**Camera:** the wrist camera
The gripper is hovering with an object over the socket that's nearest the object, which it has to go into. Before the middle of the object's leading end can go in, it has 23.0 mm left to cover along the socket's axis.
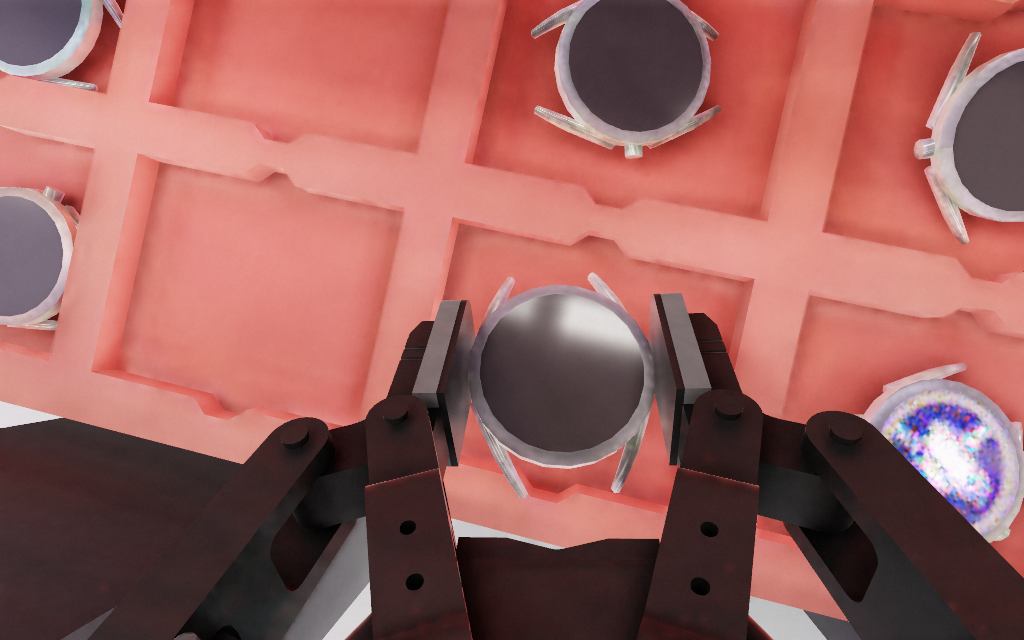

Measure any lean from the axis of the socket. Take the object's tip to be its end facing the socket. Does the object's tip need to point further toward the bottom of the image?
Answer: No

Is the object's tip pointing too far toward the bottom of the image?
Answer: Yes

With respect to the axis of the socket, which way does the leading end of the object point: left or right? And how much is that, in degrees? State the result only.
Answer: left, 5°

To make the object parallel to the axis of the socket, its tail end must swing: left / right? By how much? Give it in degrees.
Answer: left, 5°

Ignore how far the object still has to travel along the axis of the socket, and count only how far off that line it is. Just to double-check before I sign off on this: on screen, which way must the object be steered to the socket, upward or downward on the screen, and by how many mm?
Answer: Upward, 2.4 mm

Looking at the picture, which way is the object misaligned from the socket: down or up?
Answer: Down
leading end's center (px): [559, 380]
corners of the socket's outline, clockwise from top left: [455, 201], [759, 263], [698, 537], [397, 461]
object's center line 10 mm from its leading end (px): [561, 369]
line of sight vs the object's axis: 16°
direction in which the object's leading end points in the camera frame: [0.01, 0.36, 0.93]
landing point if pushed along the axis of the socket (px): [561, 374]
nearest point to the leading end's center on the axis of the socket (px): [572, 371]
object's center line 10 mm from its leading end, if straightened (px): [558, 384]
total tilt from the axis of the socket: 21°
